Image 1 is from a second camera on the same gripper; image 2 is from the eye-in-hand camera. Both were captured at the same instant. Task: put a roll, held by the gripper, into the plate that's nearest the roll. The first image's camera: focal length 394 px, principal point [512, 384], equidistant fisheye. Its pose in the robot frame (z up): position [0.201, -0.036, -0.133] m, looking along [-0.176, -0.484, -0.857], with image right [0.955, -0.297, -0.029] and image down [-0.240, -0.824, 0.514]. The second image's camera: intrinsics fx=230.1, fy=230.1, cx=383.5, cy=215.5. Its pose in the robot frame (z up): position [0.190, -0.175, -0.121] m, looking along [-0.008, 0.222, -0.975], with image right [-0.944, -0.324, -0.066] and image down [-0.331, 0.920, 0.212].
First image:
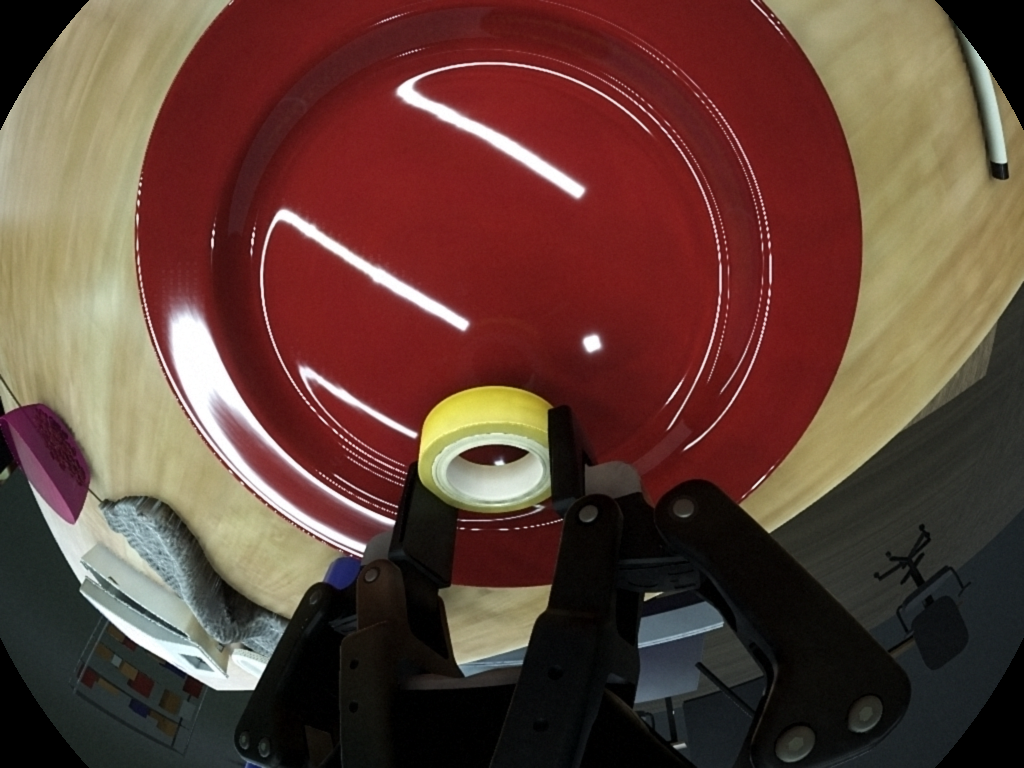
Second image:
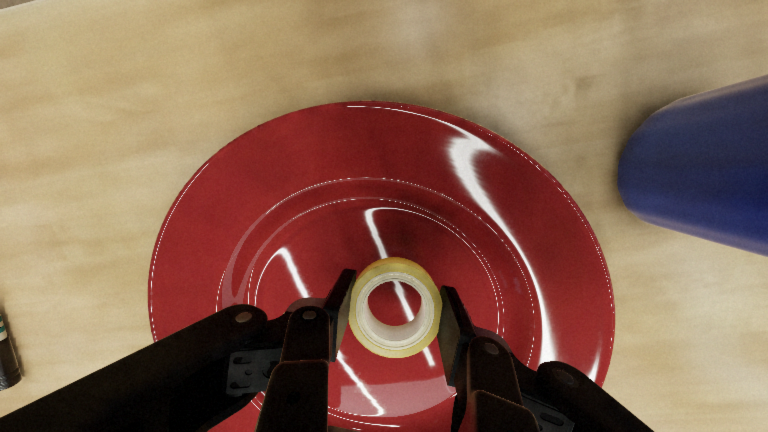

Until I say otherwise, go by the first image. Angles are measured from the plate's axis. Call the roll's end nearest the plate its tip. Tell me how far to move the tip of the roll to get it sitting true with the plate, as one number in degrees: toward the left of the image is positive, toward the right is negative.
-7.1°
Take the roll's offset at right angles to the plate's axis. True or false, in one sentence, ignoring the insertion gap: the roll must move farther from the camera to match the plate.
False, it must not move farther from the camera.
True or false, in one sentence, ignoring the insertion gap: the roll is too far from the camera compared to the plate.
True, it is too far from the camera.
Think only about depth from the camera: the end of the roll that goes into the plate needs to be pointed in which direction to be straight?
Away from the camera
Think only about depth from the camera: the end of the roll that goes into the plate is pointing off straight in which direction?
Toward the camera
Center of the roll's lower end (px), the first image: [493, 438]
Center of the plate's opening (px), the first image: [468, 328]
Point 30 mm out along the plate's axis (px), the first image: [451, 381]
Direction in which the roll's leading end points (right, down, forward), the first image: [-0.06, -0.66, 0.75]
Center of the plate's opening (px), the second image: [368, 341]
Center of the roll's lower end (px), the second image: [394, 299]
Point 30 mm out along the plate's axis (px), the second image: [360, 389]
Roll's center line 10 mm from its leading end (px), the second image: [394, 307]
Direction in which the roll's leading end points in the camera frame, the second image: [0.03, -0.02, 1.00]
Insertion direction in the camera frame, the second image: [0.07, -0.21, 0.98]
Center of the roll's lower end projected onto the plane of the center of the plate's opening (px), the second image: [394, 292]
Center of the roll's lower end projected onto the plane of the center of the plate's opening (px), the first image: [494, 426]
